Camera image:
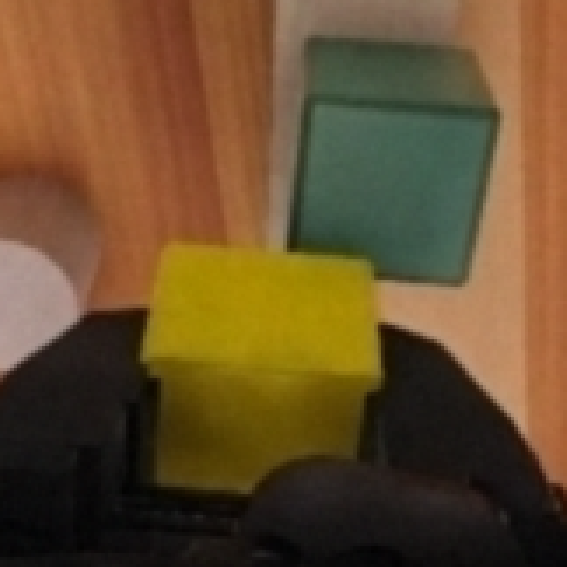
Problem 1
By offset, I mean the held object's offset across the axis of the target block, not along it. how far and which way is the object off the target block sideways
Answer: 19.1 mm left

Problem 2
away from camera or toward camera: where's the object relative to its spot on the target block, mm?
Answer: away from camera, 13.6 mm
